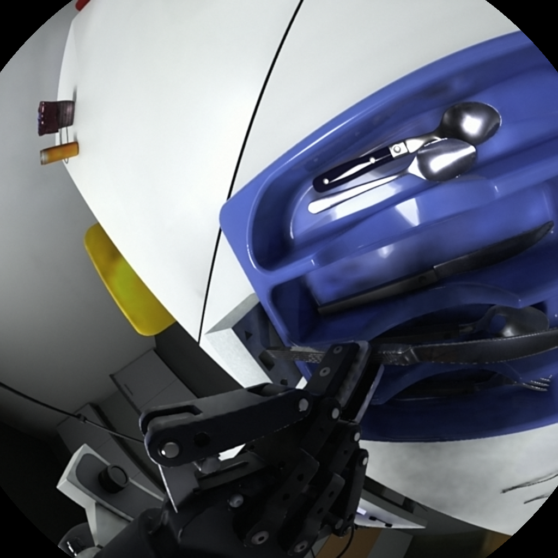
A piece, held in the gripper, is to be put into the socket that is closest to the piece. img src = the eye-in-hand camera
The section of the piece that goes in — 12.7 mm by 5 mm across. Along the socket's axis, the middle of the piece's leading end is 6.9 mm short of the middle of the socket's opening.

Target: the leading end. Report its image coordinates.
[270, 352]
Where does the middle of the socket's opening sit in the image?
[266, 360]
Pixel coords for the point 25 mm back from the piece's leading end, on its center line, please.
[288, 353]
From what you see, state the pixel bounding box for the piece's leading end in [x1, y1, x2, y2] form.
[264, 346, 275, 358]
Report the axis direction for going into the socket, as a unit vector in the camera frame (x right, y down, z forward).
[-0.68, 0.29, 0.67]
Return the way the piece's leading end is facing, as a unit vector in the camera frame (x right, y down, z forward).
[-0.57, 0.21, 0.79]
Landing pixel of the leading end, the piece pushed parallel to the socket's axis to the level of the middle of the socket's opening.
[265, 352]
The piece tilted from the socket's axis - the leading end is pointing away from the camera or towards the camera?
Away
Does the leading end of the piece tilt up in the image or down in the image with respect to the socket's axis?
Up
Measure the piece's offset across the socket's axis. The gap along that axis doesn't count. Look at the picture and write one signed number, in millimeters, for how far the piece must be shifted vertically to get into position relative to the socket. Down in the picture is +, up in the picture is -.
+7.0 mm
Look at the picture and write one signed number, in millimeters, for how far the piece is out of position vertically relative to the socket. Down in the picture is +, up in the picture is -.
-7.0 mm
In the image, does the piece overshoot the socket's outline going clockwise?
No.
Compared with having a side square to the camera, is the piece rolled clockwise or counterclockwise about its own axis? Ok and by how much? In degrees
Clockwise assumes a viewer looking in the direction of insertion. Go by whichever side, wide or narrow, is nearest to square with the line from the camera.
34 deg clockwise
